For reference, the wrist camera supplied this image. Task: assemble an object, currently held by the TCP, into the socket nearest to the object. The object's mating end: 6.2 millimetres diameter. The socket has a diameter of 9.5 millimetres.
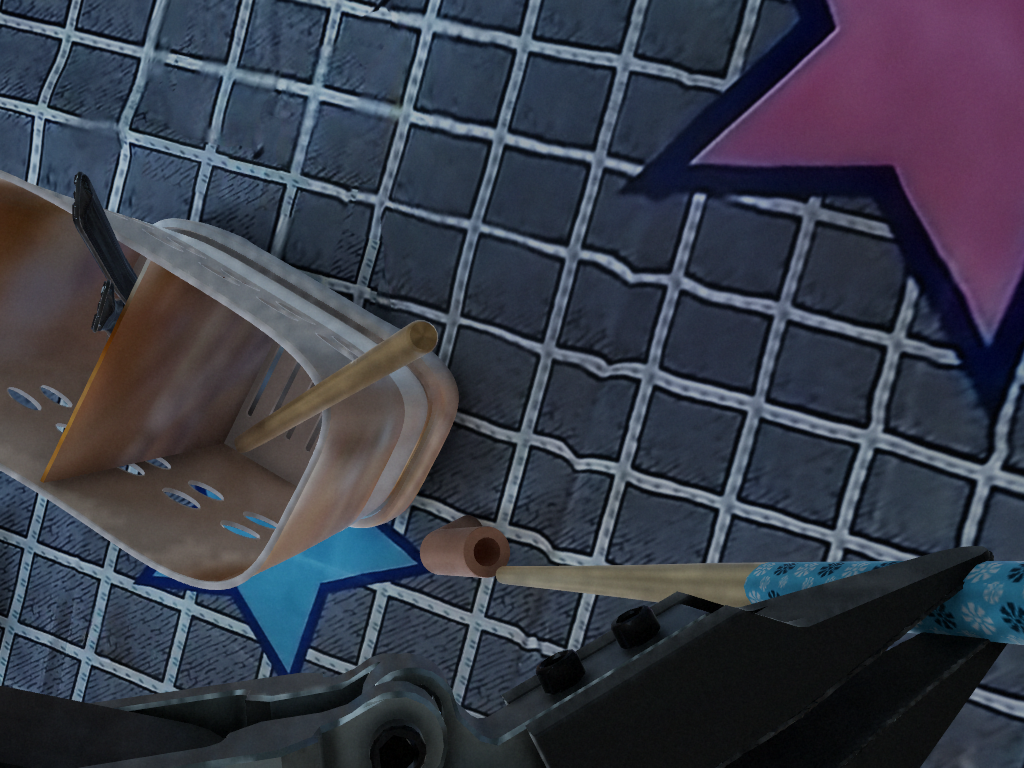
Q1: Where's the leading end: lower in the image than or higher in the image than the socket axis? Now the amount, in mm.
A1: lower, 7.4 mm
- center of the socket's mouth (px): [487, 551]
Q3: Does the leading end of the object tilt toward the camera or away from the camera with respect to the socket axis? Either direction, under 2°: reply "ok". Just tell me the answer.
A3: away
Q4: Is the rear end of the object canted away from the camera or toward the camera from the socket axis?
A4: toward
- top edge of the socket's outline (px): [487, 537]
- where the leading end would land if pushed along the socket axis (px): [499, 574]
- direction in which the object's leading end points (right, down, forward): [-0.29, 0.18, 0.94]
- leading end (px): [503, 574]
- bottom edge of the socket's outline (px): [486, 566]
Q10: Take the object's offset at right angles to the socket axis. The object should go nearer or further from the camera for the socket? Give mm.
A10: Nearer, 4.9 mm.
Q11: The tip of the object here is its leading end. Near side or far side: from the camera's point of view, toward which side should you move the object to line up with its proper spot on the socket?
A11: Near side
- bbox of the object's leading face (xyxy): [494, 566, 511, 583]
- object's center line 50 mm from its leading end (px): [553, 577]
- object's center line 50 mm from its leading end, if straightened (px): [571, 578]
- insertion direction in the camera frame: [-0.40, 0.17, 0.90]
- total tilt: 7°
